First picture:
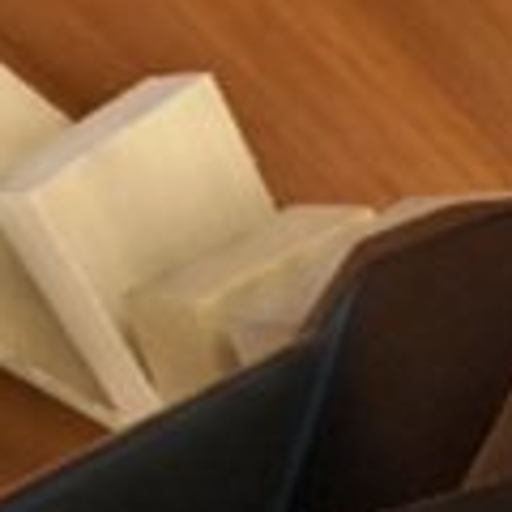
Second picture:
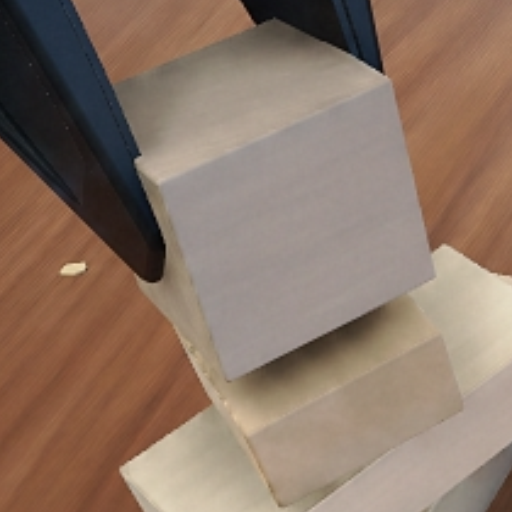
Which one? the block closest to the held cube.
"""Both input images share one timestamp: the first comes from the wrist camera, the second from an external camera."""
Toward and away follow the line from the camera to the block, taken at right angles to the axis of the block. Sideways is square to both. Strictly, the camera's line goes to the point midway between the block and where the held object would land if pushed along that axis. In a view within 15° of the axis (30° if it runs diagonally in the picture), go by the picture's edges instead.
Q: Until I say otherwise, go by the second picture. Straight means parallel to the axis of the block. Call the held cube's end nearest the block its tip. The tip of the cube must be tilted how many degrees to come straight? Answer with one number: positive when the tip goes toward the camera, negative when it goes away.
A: -6.3°

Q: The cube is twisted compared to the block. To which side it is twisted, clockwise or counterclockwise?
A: Counterclockwise

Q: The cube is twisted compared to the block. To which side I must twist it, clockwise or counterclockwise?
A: Clockwise

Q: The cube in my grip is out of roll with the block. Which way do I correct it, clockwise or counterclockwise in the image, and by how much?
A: Clockwise, by 5.3°.

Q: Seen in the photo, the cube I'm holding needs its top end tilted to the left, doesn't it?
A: Yes
